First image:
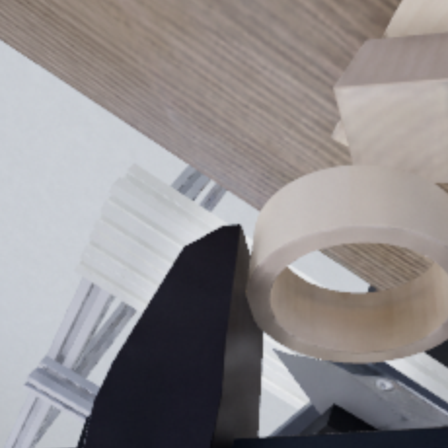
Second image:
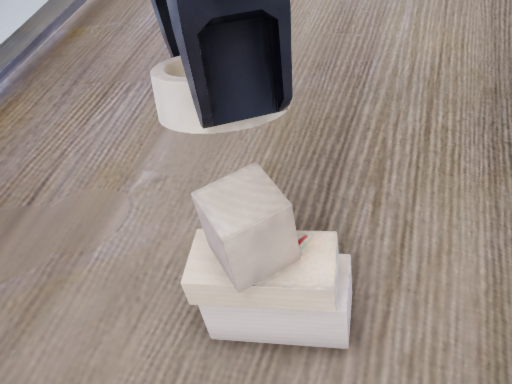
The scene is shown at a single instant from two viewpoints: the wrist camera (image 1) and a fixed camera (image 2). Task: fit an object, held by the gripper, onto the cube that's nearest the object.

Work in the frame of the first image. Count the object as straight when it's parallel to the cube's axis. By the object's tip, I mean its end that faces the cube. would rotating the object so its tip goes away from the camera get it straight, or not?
yes
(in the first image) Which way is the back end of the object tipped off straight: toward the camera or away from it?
The back end is tipped away from the camera.
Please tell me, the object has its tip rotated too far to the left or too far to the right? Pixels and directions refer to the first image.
Too far to the left.
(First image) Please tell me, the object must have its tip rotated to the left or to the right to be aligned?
To the right.
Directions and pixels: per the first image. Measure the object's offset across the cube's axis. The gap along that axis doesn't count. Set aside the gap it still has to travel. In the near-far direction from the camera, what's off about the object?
It's too far from the camera.
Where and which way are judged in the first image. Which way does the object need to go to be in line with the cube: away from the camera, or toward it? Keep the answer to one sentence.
It needs to go toward the camera.
